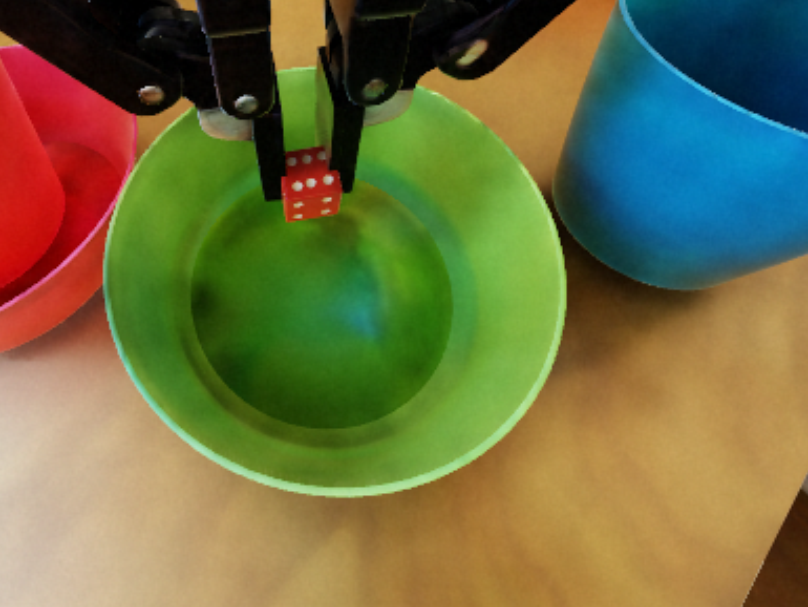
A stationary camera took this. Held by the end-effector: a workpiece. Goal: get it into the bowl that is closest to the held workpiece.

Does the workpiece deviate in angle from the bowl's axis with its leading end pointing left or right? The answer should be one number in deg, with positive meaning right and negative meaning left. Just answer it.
-1
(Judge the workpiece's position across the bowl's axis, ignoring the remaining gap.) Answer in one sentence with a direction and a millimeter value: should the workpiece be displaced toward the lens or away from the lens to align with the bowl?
It should be displaced 7 mm toward the lens.
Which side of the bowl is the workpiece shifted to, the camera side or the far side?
The far side, 7 mm.
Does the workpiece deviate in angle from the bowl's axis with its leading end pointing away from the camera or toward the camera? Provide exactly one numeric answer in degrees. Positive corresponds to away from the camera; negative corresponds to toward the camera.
+7
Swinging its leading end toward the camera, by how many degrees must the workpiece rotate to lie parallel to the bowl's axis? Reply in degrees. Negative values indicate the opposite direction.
+7
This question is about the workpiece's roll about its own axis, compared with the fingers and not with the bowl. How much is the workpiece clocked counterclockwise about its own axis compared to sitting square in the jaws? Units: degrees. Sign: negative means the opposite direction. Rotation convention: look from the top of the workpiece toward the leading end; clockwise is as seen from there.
+4
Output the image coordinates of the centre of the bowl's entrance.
(319, 217)
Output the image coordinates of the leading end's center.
(307, 195)
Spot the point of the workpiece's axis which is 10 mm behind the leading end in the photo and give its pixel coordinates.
(307, 179)
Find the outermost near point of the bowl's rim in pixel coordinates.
(330, 491)
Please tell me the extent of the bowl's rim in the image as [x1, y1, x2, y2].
[108, 70, 558, 487]
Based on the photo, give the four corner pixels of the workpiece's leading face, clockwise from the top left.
(277, 177), (327, 168), (340, 214), (286, 223)
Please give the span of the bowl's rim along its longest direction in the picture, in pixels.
454 px
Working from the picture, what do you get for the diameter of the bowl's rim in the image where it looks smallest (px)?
413 px
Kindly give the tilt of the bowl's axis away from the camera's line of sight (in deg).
29°
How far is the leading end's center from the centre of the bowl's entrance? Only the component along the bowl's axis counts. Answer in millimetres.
1 mm
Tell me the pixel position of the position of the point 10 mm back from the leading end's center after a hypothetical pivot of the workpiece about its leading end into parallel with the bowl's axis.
(306, 175)
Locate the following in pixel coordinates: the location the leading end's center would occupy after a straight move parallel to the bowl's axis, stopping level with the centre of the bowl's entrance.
(307, 197)
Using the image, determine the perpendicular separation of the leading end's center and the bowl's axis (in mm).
7 mm
